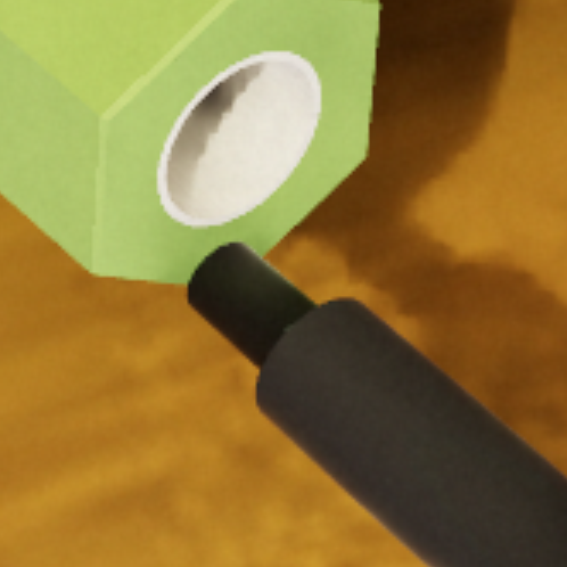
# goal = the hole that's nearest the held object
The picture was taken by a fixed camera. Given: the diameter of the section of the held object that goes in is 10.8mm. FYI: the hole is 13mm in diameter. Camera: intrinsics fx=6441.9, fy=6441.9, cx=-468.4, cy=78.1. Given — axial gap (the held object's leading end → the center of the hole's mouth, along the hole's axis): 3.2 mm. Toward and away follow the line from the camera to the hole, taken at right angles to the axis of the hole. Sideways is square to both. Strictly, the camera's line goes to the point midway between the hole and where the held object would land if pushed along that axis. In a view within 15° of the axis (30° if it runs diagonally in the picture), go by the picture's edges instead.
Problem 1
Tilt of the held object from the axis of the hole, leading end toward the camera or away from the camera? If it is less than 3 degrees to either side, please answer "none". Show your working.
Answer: If it were straight, the held object would be seen about 54° from end-on
It's seen about 59° from end-on
Its back end leans 59 - 54 = 5° away from the camera, so its leading end points toward the camera
So: toward
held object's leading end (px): (216, 274)
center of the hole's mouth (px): (239, 139)
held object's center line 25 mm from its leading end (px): (455, 485)
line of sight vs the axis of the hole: 54 degrees
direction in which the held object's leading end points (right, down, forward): [-0.58, -0.55, 0.59]
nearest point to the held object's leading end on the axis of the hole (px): (268, 163)
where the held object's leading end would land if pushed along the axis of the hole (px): (188, 249)
